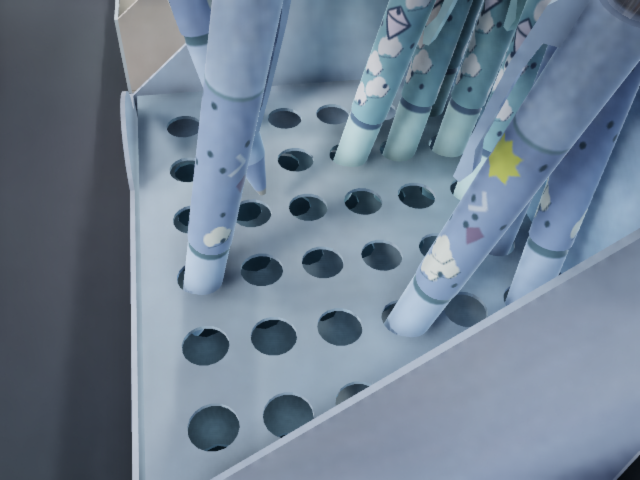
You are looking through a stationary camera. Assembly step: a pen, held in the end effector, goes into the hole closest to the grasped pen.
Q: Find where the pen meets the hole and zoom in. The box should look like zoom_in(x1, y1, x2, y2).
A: zoom_in(210, 140, 340, 270)
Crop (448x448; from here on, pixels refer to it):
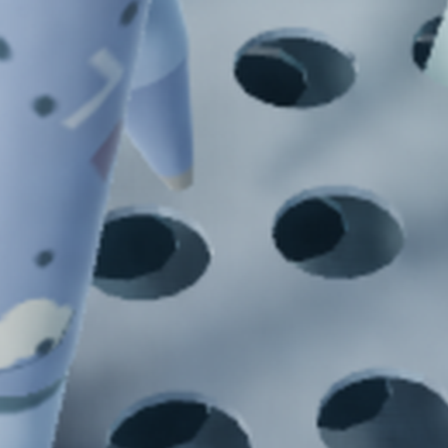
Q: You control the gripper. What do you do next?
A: Tilt the pen's top 15° right and 5° closer to the camera, pivoting on its lower end. Move the pen 3.4 mm left and 2.3 mm closer to the camera. Then slide it straight in.
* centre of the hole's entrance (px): (143, 252)
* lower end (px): (181, 183)
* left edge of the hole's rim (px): (74, 254)
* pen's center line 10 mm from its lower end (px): (147, 90)
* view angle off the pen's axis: 54°
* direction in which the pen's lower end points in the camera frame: [0.22, 0.72, 0.66]
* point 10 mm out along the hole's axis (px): (139, 165)
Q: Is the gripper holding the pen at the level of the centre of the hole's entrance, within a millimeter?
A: no
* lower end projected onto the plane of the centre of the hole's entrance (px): (182, 232)
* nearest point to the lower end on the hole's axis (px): (141, 202)
